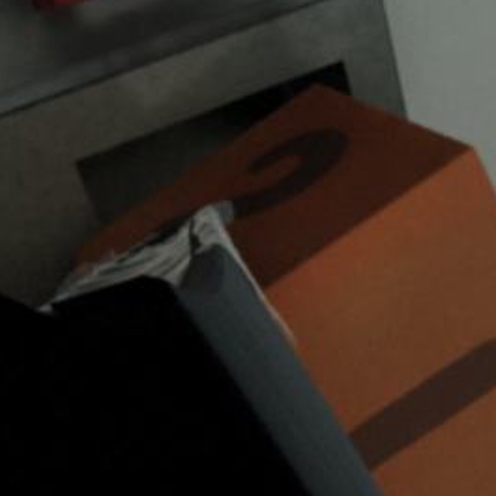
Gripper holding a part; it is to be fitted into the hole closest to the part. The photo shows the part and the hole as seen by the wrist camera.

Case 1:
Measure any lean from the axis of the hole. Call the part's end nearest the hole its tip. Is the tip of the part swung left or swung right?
It's swung right.
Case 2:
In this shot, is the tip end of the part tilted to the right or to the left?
It's tilted to the right.
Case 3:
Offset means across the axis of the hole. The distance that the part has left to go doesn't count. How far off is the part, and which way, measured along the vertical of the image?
5 mm toward the bottom
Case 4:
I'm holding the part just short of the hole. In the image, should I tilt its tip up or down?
Down
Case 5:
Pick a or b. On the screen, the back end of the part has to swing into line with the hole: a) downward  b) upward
b
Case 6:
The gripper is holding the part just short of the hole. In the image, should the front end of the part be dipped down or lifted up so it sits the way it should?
down
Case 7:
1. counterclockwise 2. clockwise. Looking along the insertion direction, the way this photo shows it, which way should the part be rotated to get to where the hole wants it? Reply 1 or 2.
2
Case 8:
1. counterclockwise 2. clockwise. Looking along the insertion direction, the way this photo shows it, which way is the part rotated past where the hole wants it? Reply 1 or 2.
1
